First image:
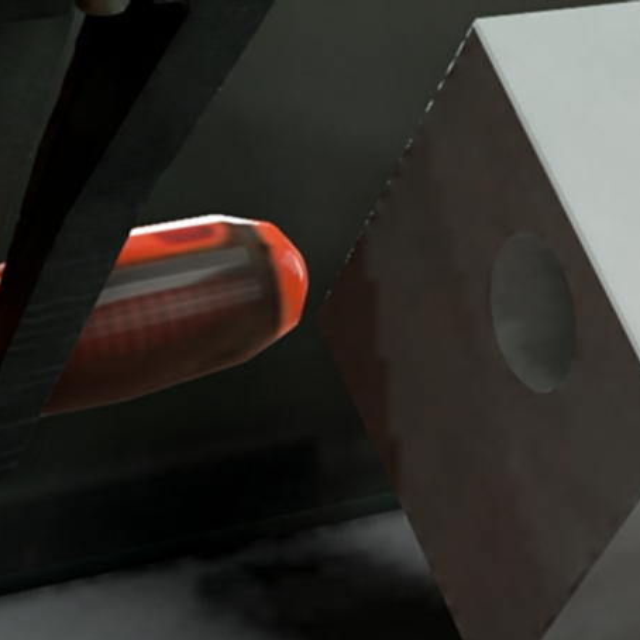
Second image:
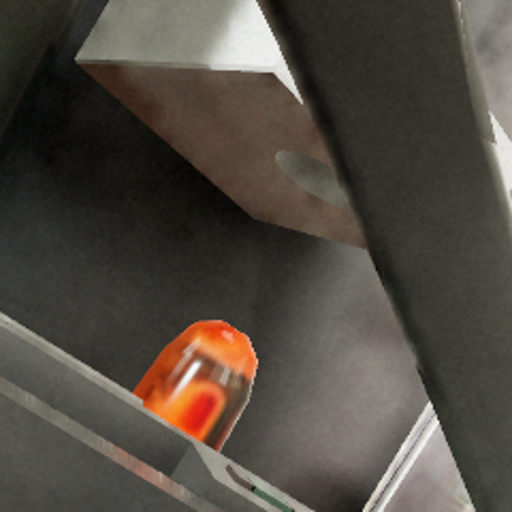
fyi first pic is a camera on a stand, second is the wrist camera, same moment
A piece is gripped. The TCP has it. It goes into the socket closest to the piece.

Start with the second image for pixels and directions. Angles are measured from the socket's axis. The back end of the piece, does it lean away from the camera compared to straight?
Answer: Yes
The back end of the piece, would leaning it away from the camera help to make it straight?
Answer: No
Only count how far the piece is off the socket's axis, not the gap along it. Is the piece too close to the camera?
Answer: Yes.
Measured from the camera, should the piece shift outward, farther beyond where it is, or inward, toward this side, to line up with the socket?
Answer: Outward
